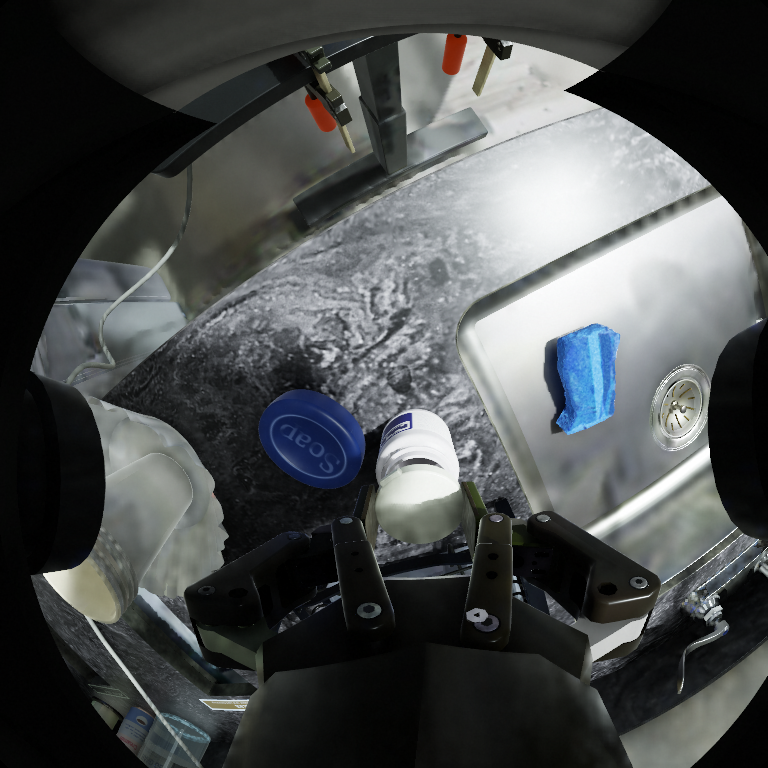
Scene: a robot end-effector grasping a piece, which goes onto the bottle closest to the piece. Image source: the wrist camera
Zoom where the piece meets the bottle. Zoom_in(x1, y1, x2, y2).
zoom_in(340, 430, 500, 590)
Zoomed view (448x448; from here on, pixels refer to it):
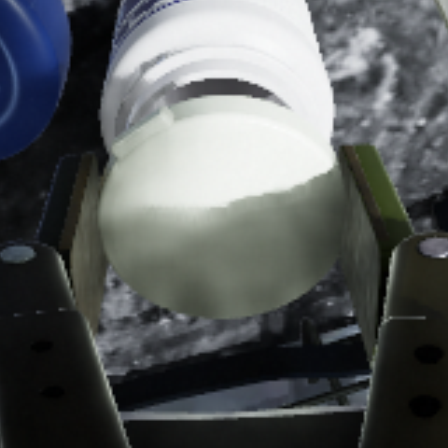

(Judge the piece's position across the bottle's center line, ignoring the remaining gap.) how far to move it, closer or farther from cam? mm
farther, 2 mm

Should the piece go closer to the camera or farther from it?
Farther

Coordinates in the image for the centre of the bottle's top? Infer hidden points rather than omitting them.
(218, 156)

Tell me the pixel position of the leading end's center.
(222, 201)

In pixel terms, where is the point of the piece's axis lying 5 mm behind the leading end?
(223, 217)

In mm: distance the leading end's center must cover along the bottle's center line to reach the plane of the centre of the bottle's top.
19 mm

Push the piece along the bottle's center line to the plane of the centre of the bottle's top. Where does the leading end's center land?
(219, 149)

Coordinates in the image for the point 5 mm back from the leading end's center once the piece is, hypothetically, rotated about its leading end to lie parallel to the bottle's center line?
(223, 216)

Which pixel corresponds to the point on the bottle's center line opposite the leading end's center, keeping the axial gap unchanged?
(221, 208)
